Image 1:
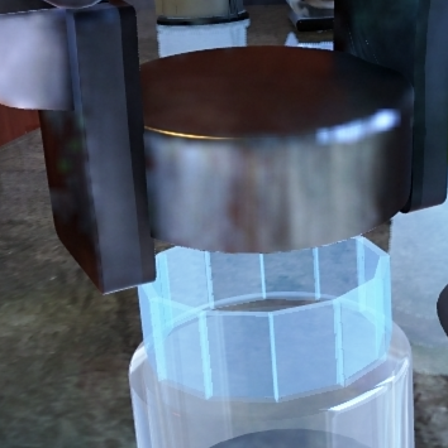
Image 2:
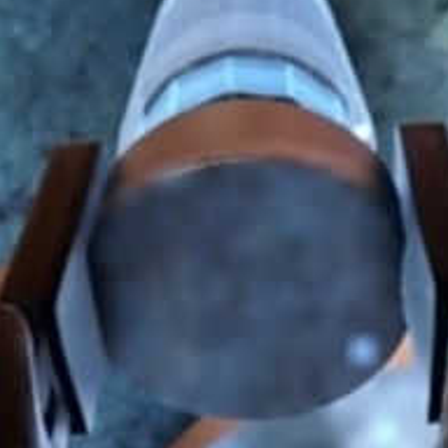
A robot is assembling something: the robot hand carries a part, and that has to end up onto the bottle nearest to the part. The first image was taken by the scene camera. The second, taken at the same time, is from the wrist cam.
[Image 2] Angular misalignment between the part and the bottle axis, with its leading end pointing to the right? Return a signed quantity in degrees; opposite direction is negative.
1

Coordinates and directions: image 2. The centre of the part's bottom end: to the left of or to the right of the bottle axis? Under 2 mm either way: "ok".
ok

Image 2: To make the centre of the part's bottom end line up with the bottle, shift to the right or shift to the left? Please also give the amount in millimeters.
0 mm

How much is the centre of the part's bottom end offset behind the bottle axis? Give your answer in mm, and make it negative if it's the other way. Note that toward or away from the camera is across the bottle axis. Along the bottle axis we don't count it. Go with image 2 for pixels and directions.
0

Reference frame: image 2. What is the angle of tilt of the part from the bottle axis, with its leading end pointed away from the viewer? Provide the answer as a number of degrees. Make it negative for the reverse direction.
-8

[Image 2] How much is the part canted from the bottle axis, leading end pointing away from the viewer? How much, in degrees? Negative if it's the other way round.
-8
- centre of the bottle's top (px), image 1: x=264, y=265
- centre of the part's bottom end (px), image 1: x=260, y=187
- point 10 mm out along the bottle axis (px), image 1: x=259, y=200
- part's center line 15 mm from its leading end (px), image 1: x=257, y=87
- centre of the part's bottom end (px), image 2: x=249, y=235
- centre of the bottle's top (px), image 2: x=247, y=198
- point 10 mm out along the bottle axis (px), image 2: x=248, y=228
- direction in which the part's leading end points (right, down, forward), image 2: [0.04, -0.41, 0.91]
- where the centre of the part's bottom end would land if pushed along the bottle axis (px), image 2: x=249, y=199
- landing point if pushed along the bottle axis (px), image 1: x=265, y=265
